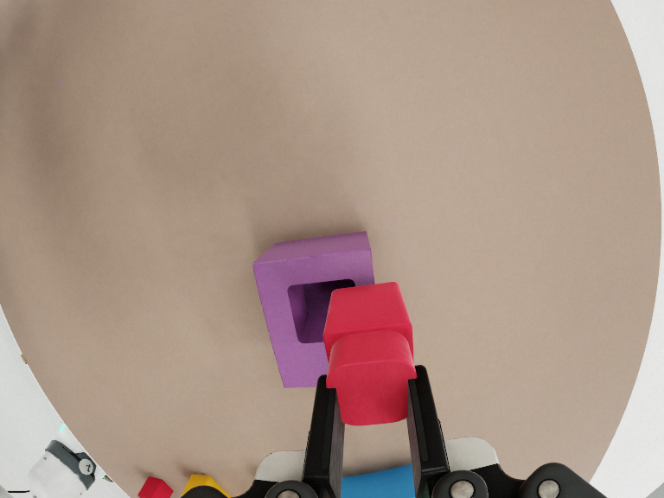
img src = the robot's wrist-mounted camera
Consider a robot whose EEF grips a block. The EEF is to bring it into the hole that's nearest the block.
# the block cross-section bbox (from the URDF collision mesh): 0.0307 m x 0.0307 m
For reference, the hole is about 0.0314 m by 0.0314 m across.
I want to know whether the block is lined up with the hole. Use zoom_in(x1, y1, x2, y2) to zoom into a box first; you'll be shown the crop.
zoom_in(240, 210, 520, 490)
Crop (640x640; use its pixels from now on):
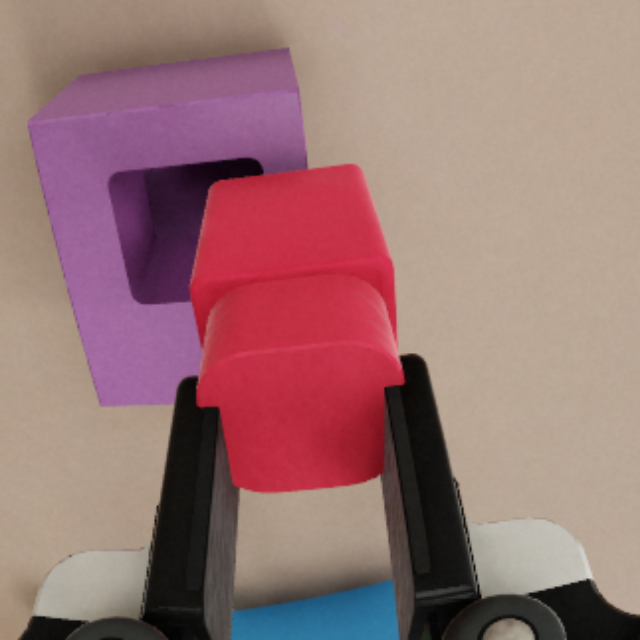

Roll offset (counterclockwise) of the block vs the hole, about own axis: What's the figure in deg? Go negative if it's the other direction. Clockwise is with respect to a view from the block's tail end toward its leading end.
1

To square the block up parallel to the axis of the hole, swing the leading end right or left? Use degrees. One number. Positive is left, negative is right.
1

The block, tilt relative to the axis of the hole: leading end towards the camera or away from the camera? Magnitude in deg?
0 degrees

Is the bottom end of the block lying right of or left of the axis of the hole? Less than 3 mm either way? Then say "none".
Right

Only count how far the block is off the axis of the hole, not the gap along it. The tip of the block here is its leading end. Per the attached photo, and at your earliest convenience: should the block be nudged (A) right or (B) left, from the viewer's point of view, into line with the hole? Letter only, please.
B

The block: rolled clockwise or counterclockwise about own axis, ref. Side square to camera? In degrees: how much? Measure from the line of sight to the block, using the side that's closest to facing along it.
Counterclockwise, 3 degrees

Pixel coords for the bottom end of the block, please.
(293, 241)

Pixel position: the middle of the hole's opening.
(193, 235)

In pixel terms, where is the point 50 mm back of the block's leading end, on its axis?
(302, 401)

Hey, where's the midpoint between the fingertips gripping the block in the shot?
(304, 410)

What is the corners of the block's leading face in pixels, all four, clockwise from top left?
(206, 180), (362, 160), (374, 295), (229, 312)

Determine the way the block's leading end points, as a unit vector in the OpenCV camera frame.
[0.08, -0.23, 0.97]

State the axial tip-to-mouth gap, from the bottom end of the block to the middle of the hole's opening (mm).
2 mm

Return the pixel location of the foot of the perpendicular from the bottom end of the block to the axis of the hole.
(193, 239)

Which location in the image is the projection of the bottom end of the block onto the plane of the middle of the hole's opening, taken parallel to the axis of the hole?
(293, 237)
